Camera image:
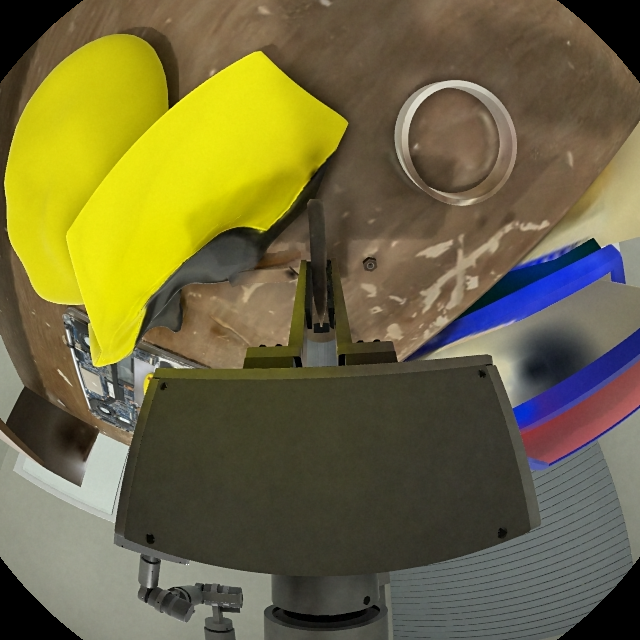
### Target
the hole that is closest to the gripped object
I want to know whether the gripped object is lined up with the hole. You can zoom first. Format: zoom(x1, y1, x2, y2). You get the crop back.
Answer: zoom(270, 270, 370, 370)
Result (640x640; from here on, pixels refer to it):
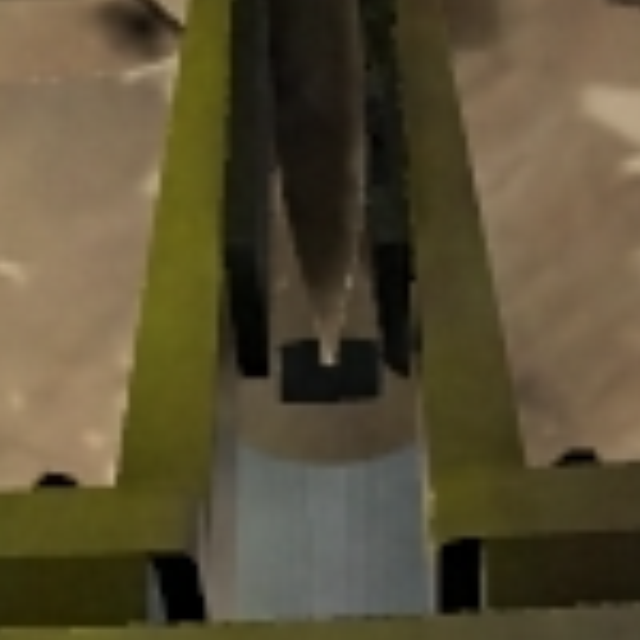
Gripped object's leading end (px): (334, 342)
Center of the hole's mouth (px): (330, 368)
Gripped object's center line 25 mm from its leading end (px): (326, 198)
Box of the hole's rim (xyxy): [278, 336, 385, 403]
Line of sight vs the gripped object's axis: 44.6 degrees
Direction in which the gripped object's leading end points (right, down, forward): [0.04, 0.71, 0.70]
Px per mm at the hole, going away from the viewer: 5.2
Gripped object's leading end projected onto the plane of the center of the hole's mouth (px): (335, 370)

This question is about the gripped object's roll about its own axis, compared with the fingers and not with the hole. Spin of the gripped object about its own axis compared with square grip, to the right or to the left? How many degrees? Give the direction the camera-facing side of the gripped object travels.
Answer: Unclear from this view: somewhere between 36.0 degrees left and 4.0 degrees left. I'd look again from closer, or from another side.

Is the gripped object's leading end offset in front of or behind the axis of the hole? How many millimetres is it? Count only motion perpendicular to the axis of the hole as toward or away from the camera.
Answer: In front, 0.4 mm

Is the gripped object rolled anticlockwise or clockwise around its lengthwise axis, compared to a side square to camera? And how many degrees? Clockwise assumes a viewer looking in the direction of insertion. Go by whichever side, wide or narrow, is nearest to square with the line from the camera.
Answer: Can't tell exactly from this view: somewhere between 33.0 degrees clockwise and 1.0 degrees clockwise. I'd look again from closer, or from another side.

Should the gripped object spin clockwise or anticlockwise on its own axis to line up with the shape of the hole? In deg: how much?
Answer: Hard to tell from this view: probably between 6.0 degrees clockwise and 26.0 degrees anticlockwise. I'd look again from closer, or from another side.

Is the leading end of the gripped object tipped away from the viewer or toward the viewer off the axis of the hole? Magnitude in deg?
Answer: Away, 2.6 degrees

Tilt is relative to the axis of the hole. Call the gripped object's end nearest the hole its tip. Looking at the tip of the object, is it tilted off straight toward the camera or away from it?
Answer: Away
